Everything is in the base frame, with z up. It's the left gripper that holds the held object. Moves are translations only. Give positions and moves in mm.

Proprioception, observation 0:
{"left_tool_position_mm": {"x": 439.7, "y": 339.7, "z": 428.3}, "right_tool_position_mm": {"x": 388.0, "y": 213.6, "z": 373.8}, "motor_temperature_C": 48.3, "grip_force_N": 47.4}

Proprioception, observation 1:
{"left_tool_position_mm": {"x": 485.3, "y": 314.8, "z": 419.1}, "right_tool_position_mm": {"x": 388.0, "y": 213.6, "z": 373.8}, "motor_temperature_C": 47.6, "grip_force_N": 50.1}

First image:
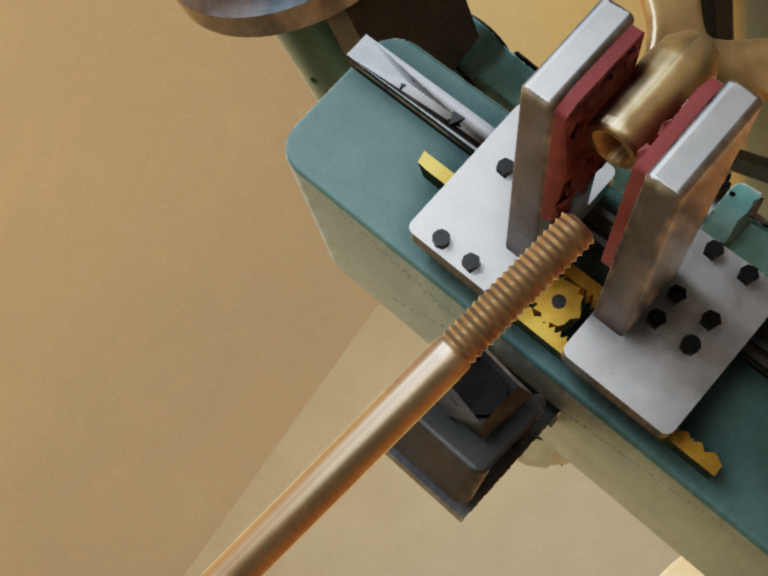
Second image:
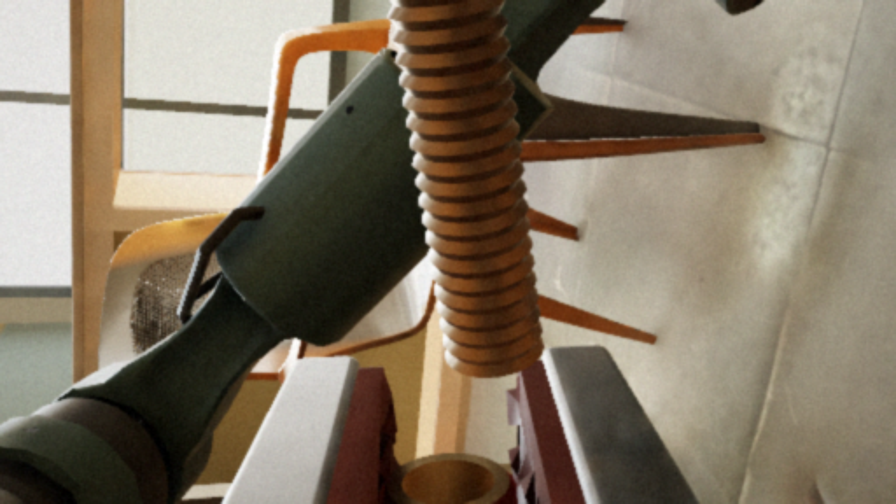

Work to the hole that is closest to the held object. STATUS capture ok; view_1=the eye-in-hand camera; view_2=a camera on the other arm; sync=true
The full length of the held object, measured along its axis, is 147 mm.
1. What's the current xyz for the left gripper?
{"x": 485.3, "y": 314.8, "z": 419.1}

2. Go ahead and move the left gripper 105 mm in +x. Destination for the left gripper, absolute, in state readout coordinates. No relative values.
{"x": 590.3, "y": 314.8, "z": 419.1}
